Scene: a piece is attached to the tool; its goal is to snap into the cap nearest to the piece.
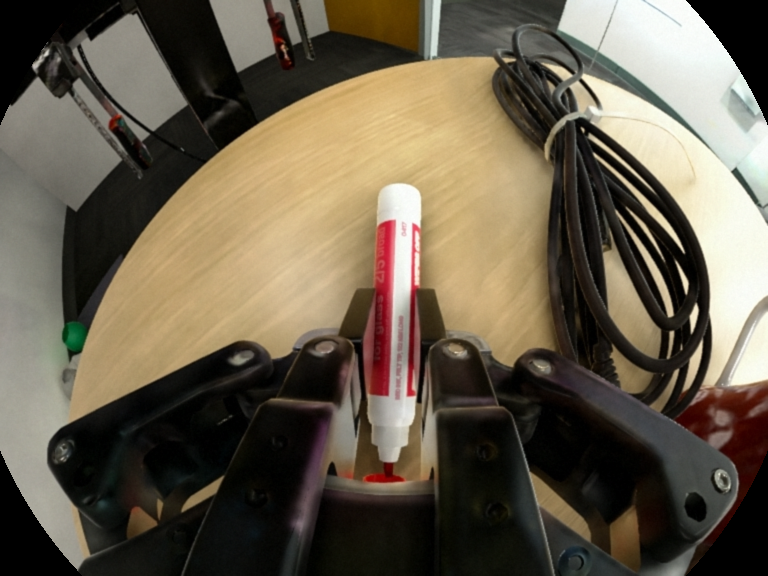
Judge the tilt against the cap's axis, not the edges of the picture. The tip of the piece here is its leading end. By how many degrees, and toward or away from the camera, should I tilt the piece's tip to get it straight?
3 degrees, toward the camera.
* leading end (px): (388, 476)
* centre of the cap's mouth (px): (384, 479)

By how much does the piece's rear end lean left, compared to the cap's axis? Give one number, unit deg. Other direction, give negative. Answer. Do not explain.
-1

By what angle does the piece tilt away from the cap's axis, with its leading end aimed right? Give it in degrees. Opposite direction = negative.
-1

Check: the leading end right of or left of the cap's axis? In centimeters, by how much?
right, 0.13 cm

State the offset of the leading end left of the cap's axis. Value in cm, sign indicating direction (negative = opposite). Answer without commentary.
-0.13
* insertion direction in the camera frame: [-0.04, 0.94, -0.34]
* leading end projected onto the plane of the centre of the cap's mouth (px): (388, 479)
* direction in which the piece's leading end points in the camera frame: [-0.05, 0.96, -0.29]
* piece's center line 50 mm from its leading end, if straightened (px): (393, 343)
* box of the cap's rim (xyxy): [365, 474, 404, 485]
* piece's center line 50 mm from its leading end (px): (394, 342)
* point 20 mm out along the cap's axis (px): (386, 428)
